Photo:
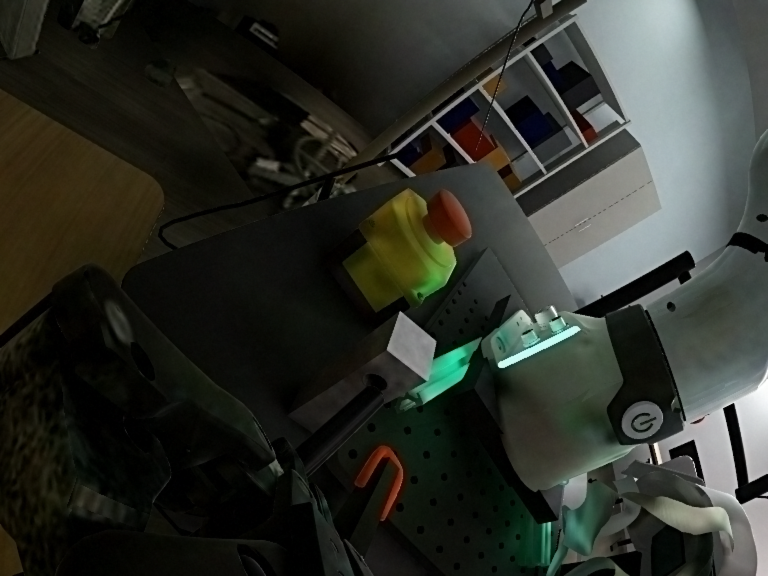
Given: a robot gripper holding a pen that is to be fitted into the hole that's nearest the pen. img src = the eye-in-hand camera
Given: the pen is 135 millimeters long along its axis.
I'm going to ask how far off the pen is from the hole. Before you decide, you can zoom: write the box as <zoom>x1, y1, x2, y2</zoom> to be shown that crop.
<zoom>280, 360, 420, 500</zoom>
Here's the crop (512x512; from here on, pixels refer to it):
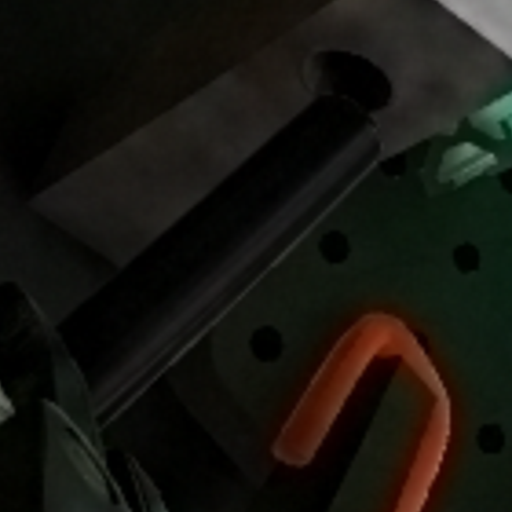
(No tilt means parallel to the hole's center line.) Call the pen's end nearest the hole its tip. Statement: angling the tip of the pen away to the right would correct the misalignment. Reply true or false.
false
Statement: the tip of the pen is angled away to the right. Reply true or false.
true
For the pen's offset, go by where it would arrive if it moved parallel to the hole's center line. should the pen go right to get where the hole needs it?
no
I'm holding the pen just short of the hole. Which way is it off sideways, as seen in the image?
Right.
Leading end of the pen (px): [351, 124]
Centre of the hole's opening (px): [346, 82]
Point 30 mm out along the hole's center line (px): [275, 281]
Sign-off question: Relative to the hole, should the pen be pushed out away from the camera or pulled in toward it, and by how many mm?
In toward the camera, 1.1 mm
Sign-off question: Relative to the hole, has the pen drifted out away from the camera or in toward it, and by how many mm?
Out away from the camera, 1.1 mm
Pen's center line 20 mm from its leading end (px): [250, 220]
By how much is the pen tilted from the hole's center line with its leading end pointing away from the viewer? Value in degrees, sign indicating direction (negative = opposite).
3.8
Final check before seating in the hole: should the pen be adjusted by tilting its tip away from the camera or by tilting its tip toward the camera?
It should be adjusted by tilting its tip 3.8° toward the camera.
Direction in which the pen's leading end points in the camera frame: [0.56, -0.36, 0.75]
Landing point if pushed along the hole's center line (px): [362, 93]
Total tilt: 21.6°
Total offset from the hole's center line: 2.5 mm
